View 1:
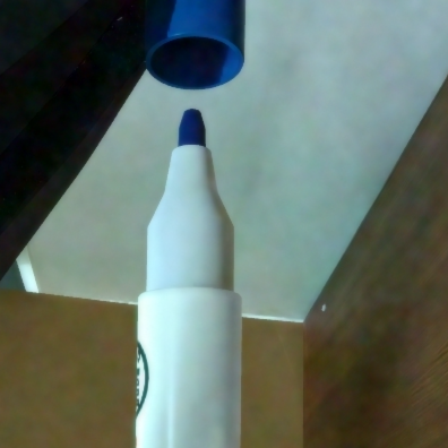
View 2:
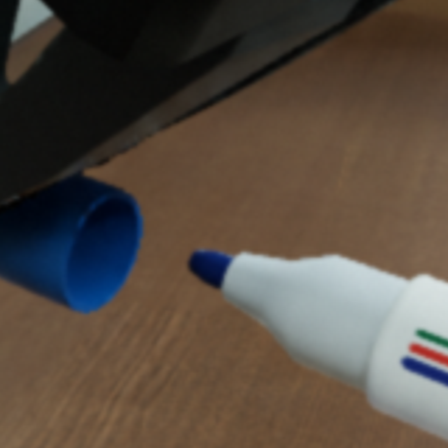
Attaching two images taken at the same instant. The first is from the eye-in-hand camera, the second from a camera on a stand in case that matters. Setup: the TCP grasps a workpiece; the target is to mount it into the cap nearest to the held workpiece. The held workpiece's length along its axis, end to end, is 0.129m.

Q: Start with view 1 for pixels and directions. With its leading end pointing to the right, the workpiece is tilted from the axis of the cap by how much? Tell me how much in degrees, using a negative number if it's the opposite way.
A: 0

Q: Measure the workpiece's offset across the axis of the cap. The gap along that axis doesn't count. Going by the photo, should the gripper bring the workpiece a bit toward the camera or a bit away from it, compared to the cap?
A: A bit away from the camera, 5 mm.
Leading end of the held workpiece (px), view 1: (192, 108)
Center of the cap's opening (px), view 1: (194, 63)
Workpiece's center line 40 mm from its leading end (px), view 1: (188, 381)
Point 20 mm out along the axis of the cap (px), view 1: (191, 195)
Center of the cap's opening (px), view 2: (103, 251)
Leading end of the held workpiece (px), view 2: (189, 258)
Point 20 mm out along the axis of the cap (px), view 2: (246, 308)
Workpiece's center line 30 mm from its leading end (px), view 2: (419, 349)
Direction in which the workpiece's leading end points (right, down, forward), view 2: [-0.85, -0.31, 0.42]
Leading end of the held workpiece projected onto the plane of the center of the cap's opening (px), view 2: (127, 234)
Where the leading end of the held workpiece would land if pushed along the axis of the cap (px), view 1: (193, 45)
